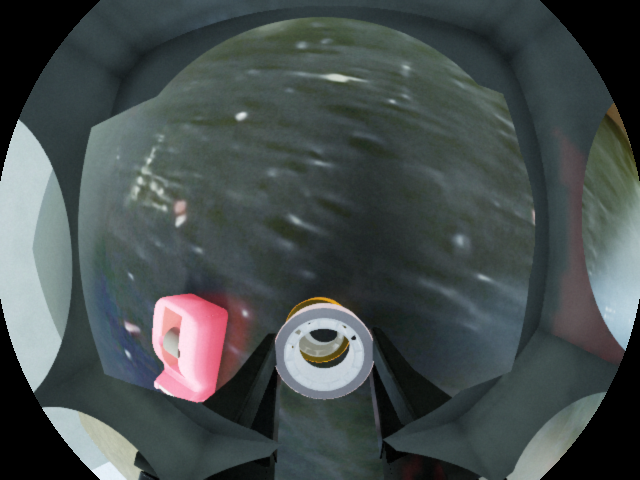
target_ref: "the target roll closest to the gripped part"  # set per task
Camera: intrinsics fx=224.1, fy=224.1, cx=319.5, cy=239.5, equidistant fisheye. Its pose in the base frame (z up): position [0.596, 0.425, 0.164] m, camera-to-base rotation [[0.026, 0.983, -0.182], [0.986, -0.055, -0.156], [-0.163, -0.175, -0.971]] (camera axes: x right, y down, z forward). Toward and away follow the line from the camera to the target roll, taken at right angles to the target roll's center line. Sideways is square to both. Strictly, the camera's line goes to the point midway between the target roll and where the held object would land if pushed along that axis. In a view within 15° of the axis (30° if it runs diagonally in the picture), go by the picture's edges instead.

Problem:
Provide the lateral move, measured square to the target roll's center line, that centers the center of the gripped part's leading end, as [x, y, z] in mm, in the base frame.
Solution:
[-0.5, -8.7, 0.0]
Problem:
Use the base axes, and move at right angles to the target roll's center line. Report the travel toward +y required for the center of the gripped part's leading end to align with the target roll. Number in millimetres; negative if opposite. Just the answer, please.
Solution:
-8.7
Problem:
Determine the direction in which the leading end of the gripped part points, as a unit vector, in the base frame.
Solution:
[0.00, -0.14, -0.99]
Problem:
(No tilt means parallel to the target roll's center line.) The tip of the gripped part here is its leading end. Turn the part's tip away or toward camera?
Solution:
toward
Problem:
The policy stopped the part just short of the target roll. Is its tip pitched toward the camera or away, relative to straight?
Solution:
Its tip is pitched away from the camera.
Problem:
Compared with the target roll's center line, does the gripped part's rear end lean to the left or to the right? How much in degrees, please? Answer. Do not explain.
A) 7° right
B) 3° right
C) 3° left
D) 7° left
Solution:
A
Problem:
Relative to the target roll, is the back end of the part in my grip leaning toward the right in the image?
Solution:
Yes
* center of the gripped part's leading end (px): (324, 345)
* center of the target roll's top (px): (317, 331)
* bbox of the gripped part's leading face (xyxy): [280, 303, 367, 383]
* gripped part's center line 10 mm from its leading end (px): (324, 351)
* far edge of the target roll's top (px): (300, 357)
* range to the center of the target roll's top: 14.5 cm
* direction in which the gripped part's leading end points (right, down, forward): [0.03, 0.18, 0.98]
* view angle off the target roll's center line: 17°
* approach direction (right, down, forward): [0.16, 0.17, 0.97]
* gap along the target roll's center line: 29.2 mm
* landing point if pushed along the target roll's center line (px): (331, 332)
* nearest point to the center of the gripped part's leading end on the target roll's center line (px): (307, 344)
